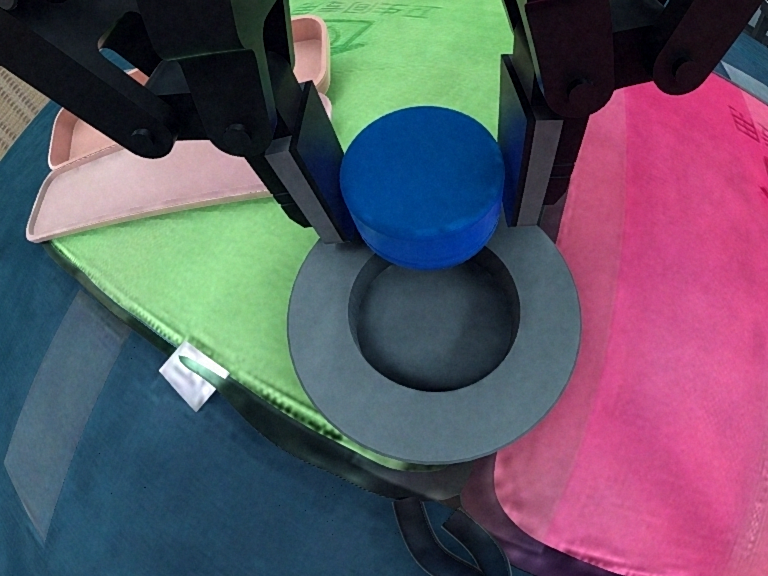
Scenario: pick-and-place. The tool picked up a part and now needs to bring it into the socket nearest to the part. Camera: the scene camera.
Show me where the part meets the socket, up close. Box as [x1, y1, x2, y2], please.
[240, 40, 680, 480]
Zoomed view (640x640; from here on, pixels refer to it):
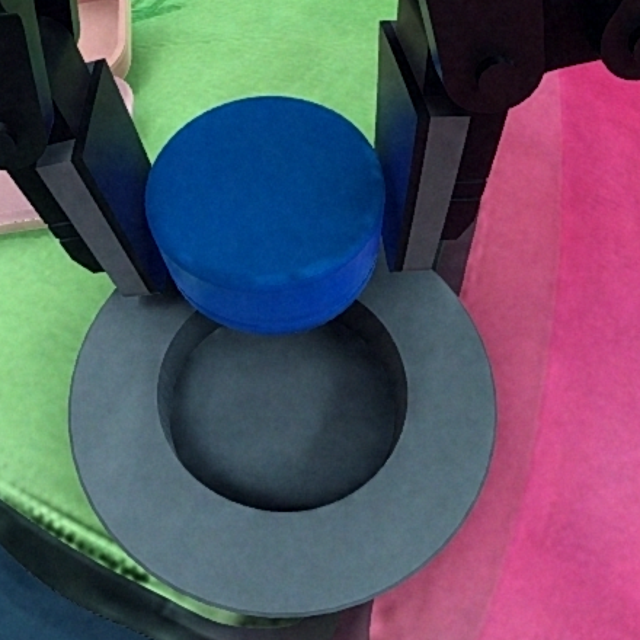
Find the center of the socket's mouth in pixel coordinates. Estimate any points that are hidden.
[283, 384]
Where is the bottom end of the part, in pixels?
[272, 237]
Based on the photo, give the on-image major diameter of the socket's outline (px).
251
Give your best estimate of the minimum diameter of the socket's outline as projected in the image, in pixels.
233
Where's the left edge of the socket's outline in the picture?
[157, 385]
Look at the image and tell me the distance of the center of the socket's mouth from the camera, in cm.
9.1 cm
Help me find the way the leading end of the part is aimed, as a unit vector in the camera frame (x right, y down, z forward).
[0.18, 0.30, 0.94]
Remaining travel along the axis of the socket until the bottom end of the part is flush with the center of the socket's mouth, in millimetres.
3.5 mm
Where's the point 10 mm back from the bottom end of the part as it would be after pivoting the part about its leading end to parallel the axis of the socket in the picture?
[270, 202]
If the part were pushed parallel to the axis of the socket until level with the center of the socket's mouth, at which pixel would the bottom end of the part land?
[272, 248]
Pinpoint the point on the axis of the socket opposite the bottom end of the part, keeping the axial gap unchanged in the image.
[283, 376]
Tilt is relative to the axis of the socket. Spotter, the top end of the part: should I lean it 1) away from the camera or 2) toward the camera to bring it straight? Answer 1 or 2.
1
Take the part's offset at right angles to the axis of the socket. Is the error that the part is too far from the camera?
Yes
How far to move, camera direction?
28.6 mm toward the camera.
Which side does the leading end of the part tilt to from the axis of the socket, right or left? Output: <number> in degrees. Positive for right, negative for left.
+3
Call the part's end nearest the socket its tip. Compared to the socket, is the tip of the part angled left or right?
Right.
